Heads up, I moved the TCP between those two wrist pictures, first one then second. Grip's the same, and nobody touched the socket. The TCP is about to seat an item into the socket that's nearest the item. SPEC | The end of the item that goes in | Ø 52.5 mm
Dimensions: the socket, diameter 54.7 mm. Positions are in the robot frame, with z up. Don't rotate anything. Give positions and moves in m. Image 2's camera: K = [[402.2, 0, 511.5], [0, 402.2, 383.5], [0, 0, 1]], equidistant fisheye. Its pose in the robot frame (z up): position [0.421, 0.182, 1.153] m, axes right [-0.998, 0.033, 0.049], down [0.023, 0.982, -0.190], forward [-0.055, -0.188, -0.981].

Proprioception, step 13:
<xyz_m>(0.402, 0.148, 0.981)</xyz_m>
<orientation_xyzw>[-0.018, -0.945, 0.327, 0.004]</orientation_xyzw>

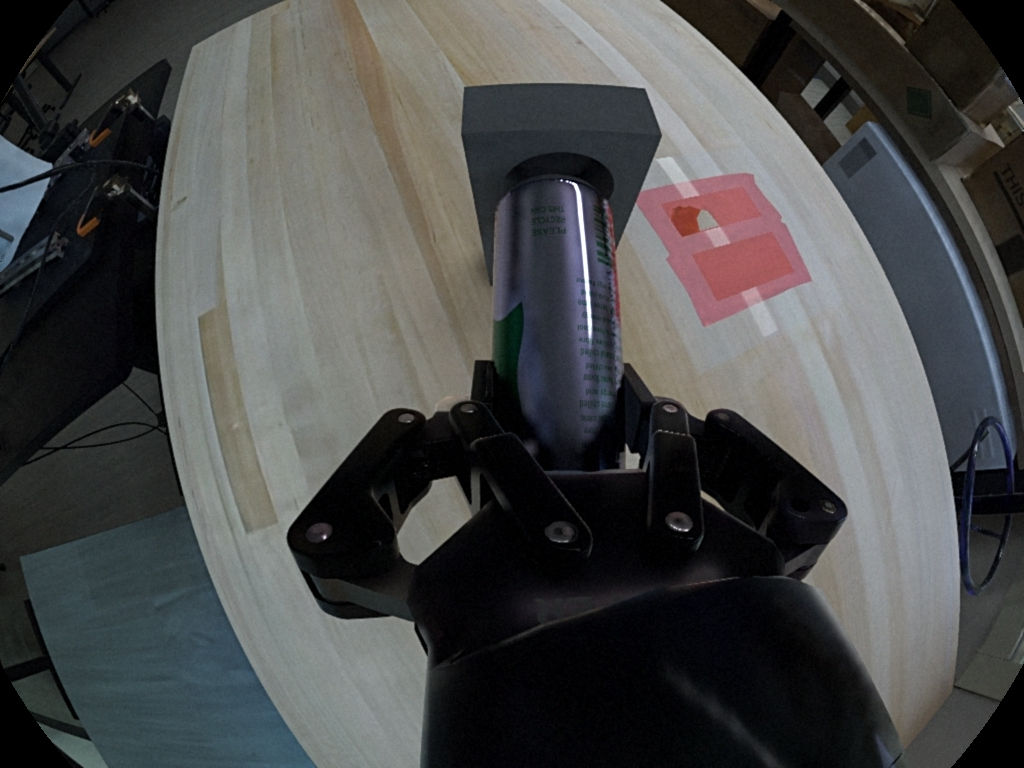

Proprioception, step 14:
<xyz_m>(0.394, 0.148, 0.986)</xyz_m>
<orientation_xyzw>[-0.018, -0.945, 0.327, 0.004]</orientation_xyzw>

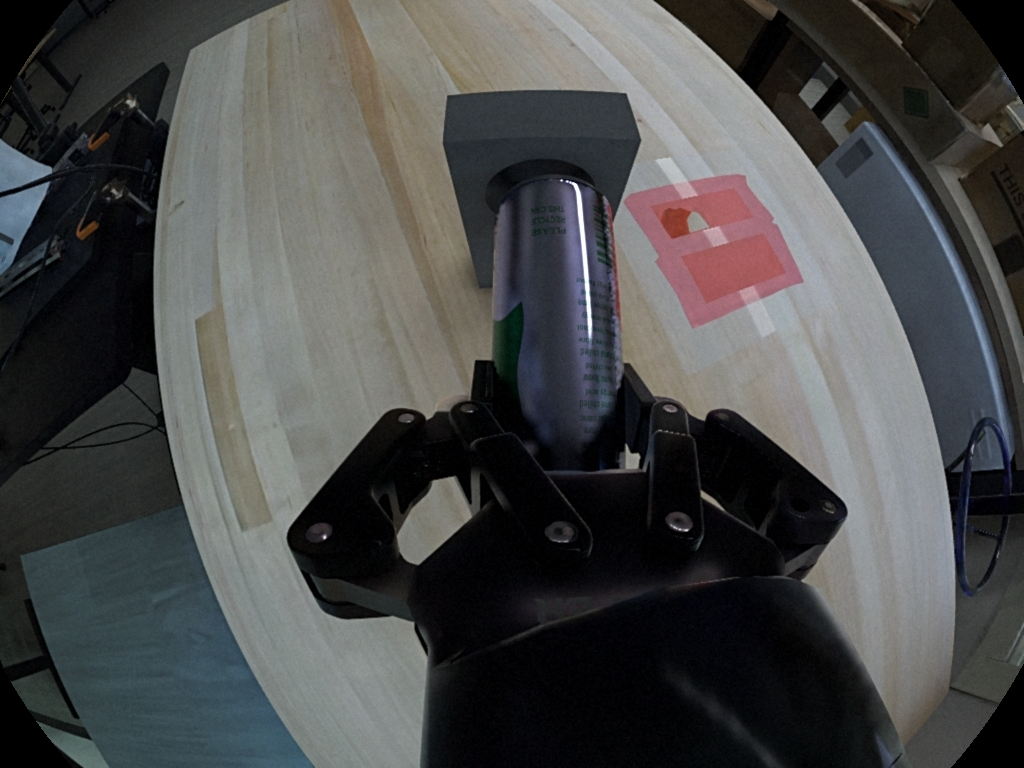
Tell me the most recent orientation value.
[-0.018, -0.945, 0.327, 0.004]
